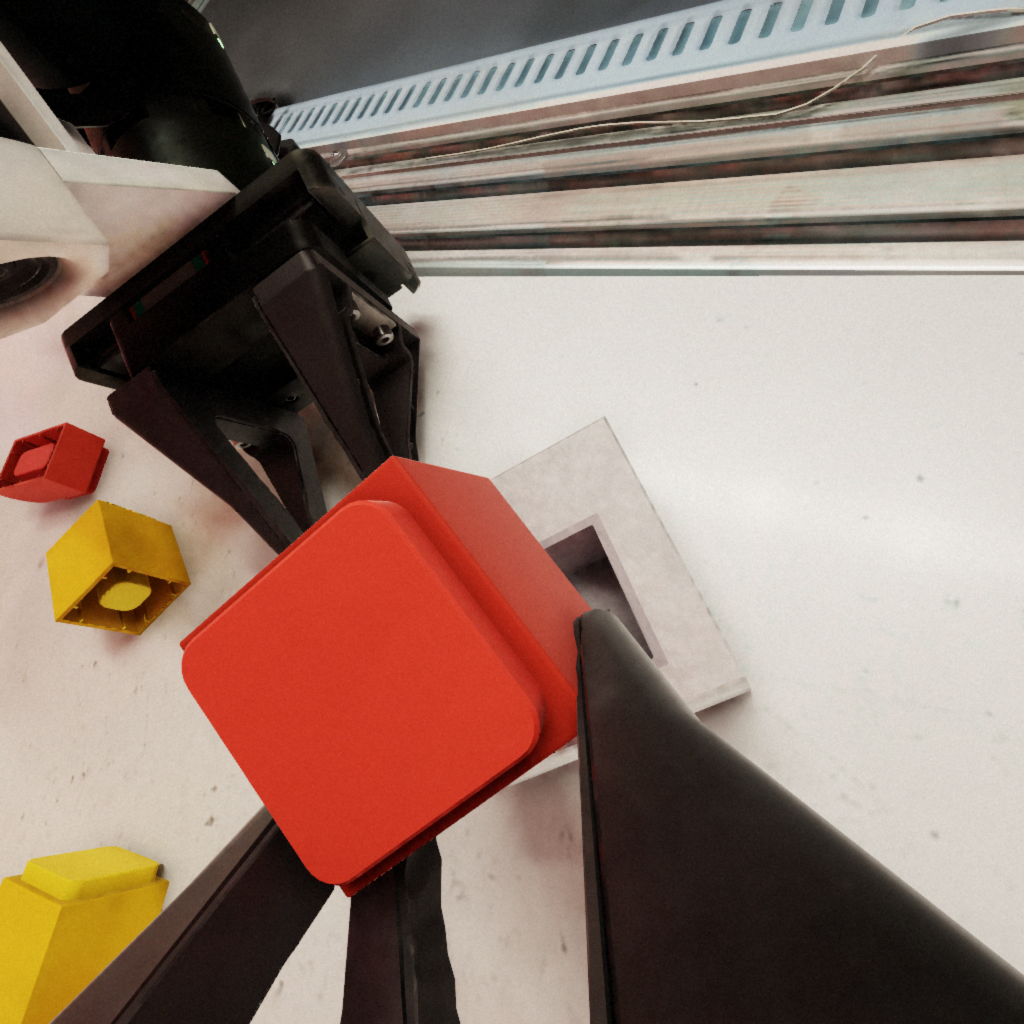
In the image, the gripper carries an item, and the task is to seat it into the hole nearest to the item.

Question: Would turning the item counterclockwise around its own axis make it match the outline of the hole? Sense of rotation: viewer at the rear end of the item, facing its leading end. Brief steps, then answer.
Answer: Across its leading end, its midline runs from x=418, y=534 to x=531, y=685
Matched to the hole, that would run from x=433, y=524 to x=515, y=695
So it's rolled about 12° counterclockwise
So: no
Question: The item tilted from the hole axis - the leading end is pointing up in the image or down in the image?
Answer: up
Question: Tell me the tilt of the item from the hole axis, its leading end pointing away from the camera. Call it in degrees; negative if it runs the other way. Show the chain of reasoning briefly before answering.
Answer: Leading end at x=473, y=608
30 mm back along its center line: x=402, y=657
If it were straight, that would be at x=358, y=557
The difference has a component of 69.5 px towards the camera
At about 6.61 px/mm, that's 69.5 / 6.61 = 10.5 mm
Its rear end leans asin(10.5 / 30) = 20° that way, so its leading end points away from the camera
So: 20
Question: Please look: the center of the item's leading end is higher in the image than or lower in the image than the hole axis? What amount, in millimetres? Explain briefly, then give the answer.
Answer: Leading end at x=473, y=608, hole at x=555, y=617
Gap along the axis ≈ 34.0 mm
Pushed straight in, it lands at x=545, y=639
Its miss has a component of 24.4 px down in the image
Scale that way ≈ 4.53 px/mm
Offset = 24.4 / 4.53 = 5.4 mm
So: 5.4 mm lower
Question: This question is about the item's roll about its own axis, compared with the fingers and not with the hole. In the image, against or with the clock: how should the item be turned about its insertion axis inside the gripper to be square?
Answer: with the clock
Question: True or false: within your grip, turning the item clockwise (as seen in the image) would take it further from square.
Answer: False
